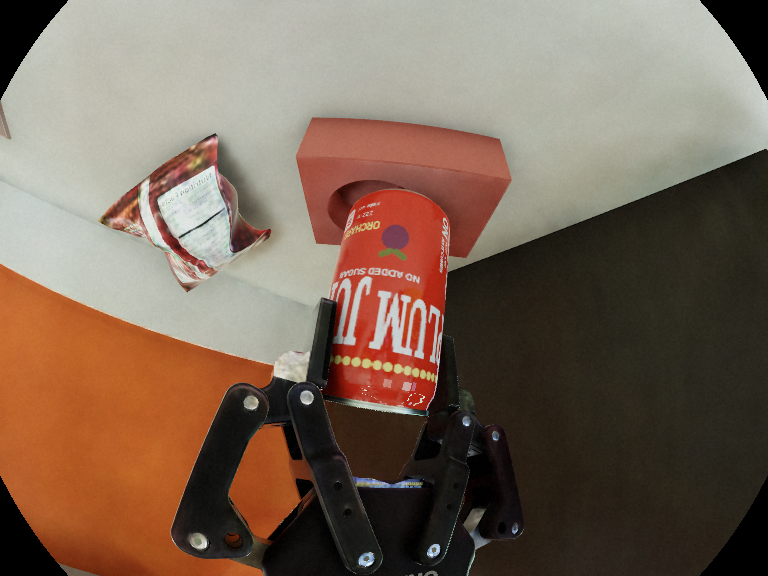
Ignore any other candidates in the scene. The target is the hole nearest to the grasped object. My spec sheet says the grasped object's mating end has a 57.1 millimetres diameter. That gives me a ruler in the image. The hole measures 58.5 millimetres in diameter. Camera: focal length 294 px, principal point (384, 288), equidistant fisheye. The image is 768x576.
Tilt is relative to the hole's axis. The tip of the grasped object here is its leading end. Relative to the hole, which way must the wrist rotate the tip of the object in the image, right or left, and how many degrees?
Left, 5 degrees

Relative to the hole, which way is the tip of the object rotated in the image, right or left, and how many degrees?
Right, 5 degrees

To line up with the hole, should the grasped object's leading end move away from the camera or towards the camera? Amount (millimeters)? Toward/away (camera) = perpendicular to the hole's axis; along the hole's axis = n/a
away, 8.5 mm

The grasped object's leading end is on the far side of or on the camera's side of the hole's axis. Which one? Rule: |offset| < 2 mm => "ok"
camera's side

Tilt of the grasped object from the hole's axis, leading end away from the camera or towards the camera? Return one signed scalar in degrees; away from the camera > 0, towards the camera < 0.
-1

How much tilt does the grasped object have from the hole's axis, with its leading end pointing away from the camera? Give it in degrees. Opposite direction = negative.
-1
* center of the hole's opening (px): (374, 213)
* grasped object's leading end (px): (400, 216)
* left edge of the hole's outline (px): (327, 210)
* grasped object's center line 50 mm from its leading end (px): (387, 297)
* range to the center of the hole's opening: 18.1 cm
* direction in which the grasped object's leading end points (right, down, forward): [0.15, -0.91, 0.39]
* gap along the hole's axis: 7.1 mm
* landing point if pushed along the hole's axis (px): (400, 207)
